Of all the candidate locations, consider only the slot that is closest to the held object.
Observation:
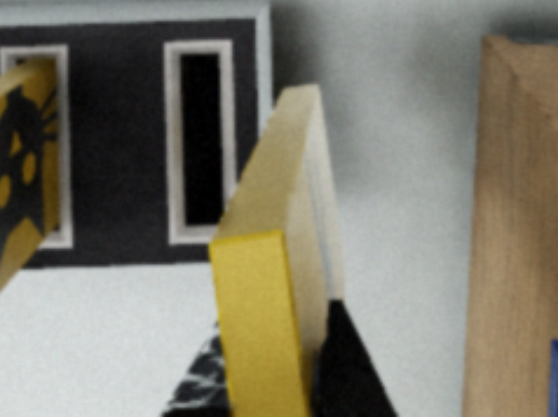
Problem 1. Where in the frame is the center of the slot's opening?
[200, 141]
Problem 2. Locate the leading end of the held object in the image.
[313, 176]
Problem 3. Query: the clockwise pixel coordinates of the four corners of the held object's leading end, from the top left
[282, 88], [318, 82], [345, 266], [308, 272]
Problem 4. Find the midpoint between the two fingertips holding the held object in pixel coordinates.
[292, 347]
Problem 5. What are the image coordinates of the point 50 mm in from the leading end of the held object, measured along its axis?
[298, 268]
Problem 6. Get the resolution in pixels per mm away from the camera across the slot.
4.9
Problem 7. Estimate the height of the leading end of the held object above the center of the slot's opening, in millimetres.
16 mm
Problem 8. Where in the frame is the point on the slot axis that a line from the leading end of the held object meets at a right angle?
[186, 166]
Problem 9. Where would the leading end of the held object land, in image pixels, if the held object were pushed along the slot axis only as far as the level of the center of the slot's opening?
[316, 150]
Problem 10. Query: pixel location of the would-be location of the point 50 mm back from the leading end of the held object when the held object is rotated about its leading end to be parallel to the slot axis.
[297, 300]
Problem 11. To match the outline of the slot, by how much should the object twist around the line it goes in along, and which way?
Clockwise, 7°.
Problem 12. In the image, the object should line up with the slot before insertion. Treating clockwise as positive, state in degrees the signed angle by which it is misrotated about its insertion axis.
-7°
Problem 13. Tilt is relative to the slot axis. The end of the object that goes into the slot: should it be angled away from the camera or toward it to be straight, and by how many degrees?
Toward the camera, 5°
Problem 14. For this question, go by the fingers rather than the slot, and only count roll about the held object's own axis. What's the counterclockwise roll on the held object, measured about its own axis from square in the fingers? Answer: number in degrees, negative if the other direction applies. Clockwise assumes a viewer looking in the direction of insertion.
7
